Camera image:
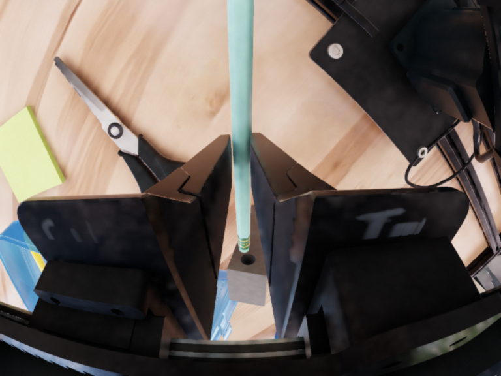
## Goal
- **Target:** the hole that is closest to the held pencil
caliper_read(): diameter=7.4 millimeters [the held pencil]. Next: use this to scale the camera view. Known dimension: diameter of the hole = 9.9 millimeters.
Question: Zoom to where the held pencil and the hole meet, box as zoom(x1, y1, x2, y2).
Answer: zoom(180, 190, 280, 290)
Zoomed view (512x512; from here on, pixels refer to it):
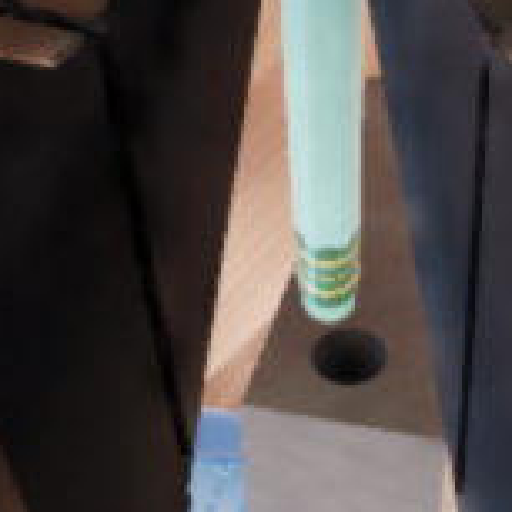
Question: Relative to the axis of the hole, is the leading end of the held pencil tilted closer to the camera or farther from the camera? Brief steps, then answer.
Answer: If it were straight, the held pencil would be seen about 45° from end-on
It's seen about 28° from end-on
Its back end leans 45 - 28 = 17° closer to the camera, so its leading end points farther from the camera
Final answer: Farther
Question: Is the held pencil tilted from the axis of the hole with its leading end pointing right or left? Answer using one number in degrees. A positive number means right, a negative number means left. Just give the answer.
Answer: 0
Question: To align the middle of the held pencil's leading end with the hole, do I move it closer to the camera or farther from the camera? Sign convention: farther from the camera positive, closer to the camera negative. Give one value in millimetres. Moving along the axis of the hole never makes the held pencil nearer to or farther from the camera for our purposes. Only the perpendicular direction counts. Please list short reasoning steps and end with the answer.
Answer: Leading end at (328, 302), hole at (349, 356)
Gap along the axis ≈ 9.5 mm
Pushed straight in, it lands at (329, 354)
Its miss has a component of 1.4 px farther from the camera
Scale that way ≈ 5.69 px/mm
Offset = 1.4 / 5.69 = 0.2 mm
Final answer: -0.2
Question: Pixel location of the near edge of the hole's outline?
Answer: (349, 384)
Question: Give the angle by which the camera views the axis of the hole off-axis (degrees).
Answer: 43 degrees
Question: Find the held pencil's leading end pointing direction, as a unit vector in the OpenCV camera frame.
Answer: [-0.01, 0.66, 0.75]
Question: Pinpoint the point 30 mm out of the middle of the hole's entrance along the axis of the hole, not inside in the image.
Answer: (349, 176)
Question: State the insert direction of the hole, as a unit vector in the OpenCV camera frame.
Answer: [-0.01, 0.85, 0.52]
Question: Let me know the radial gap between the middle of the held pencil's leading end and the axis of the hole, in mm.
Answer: 2.5 mm
